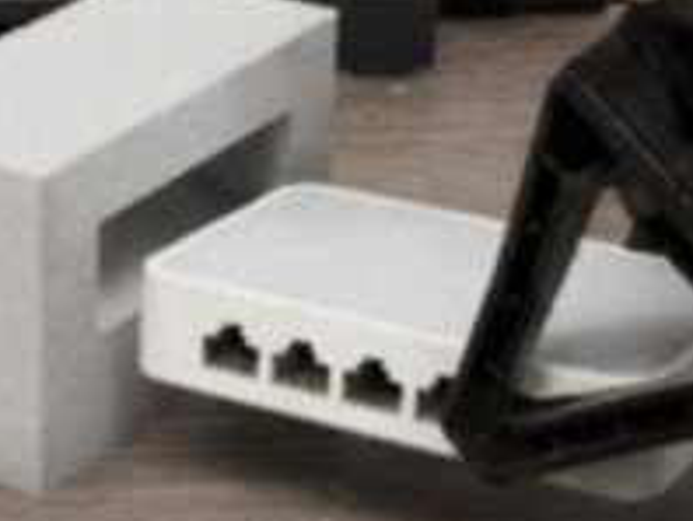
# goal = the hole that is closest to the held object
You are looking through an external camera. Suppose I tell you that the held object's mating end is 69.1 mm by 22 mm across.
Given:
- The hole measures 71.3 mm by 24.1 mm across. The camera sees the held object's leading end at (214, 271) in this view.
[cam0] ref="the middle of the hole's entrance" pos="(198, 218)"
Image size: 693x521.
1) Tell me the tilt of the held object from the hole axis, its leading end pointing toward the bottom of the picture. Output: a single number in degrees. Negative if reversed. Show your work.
Leading end at (214, 271)
50 mm back along its center line: (446, 325)
If it were straight, that would be at (439, 338)
The difference has a component of 14.6 px toward the top of the picture
At about 5.32 px/mm, that's 14.6 / 5.32 = 2.7 mm
Its tail end leans asin(2.7 / 50) = 3° that way, so its leading end points toward the bottom of the picture
Final answer: +3
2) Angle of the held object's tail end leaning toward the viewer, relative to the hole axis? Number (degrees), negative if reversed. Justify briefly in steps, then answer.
If it were straight, the held object would be seen about 62° from end-on
It's seen about 64° from end-on
Its tail end leans 64 - 62 = 2° away from the viewer, so its leading end points toward the viewer
Final answer: -2
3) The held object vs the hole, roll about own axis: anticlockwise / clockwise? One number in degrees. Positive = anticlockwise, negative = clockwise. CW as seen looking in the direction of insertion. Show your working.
Across its leading end, its midline runs from (211, 321) to (216, 220)
Matched to the hole, that would run from (214, 320) to (213, 221)
So it's rolled about 6° clockwise
Final answer: -6
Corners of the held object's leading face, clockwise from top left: (136, 261), (288, 182), (283, 279), (132, 368)
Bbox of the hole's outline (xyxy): [97, 108, 291, 338]
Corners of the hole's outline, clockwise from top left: (98, 223), (291, 108), (287, 213), (97, 338)
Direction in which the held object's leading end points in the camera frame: [-0.84, -0.15, 0.53]
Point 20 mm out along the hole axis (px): (284, 242)
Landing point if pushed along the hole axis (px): (183, 262)
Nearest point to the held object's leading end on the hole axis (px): (228, 226)
